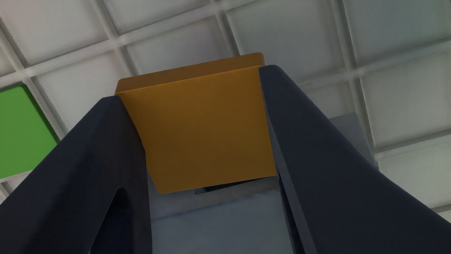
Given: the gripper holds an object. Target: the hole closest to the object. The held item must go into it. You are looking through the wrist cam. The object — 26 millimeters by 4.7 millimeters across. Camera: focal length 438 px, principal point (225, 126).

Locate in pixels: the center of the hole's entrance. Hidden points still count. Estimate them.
(255, 168)
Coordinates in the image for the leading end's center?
(220, 176)
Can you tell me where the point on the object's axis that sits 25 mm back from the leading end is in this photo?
(189, 77)
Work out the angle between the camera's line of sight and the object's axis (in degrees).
44°
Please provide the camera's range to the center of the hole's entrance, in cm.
9.5 cm
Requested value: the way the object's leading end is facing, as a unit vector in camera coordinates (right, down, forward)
[0.20, 0.74, 0.64]
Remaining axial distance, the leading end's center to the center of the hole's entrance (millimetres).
5 mm
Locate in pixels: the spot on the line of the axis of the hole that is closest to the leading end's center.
(248, 153)
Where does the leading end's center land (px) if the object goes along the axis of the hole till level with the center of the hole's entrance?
(227, 190)
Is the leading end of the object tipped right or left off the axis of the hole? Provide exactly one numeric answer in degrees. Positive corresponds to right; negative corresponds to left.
-7
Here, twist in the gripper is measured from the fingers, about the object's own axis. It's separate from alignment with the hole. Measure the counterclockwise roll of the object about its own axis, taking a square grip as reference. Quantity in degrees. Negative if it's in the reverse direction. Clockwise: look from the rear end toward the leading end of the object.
-1
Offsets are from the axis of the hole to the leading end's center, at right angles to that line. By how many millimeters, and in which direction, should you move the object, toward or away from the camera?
2 mm away from the camera
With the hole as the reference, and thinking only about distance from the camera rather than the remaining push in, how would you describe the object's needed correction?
Further from the camera
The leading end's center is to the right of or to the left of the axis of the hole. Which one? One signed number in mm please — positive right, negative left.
-7
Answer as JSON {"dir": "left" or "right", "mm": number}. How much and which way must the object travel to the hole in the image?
{"dir": "right", "mm": 7}
